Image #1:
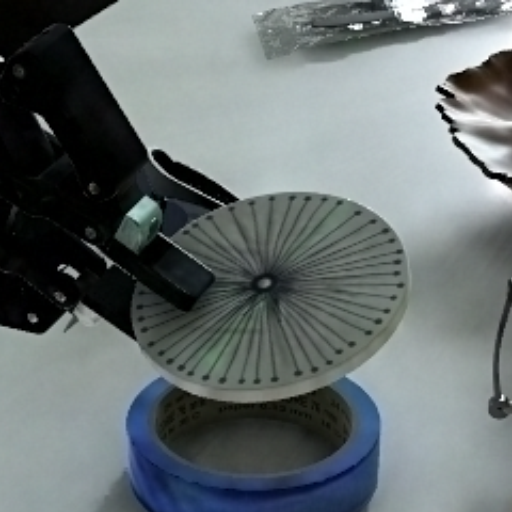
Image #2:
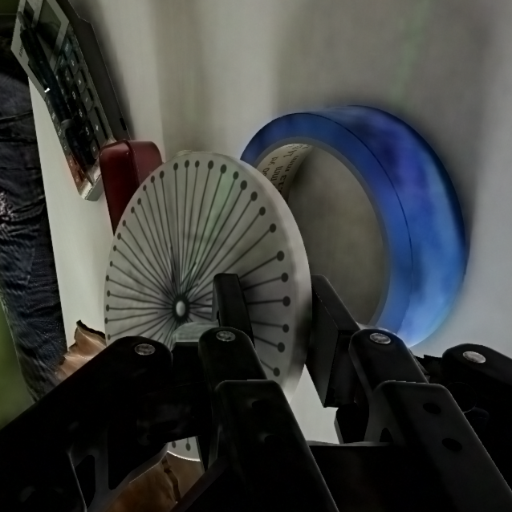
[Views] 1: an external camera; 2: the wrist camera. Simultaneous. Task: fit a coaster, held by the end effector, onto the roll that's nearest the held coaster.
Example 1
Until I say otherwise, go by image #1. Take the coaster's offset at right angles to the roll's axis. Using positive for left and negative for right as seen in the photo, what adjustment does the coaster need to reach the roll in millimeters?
+6.5 mm

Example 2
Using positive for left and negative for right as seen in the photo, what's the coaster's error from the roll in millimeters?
-6.5 mm

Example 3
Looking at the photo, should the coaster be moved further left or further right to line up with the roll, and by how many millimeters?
Further left, 6.5 mm

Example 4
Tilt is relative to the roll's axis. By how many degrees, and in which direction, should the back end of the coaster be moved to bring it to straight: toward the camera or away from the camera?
16°, away from the camera

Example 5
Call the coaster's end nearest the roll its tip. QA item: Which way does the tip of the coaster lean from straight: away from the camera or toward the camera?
The tip leans 16° away from the camera.

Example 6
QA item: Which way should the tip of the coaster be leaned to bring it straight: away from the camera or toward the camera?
The tip should be leaned 16° toward the camera.

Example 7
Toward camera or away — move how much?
10.0 mm toward the camera.

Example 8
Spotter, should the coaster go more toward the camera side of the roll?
Yes

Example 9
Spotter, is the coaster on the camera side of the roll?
No

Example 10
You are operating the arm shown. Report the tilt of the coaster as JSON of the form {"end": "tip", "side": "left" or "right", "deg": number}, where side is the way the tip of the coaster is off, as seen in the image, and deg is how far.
{"end": "tip", "side": "right", "deg": 11}

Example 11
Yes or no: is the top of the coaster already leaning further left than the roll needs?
yes

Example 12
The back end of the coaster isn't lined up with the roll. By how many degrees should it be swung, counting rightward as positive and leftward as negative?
+11°
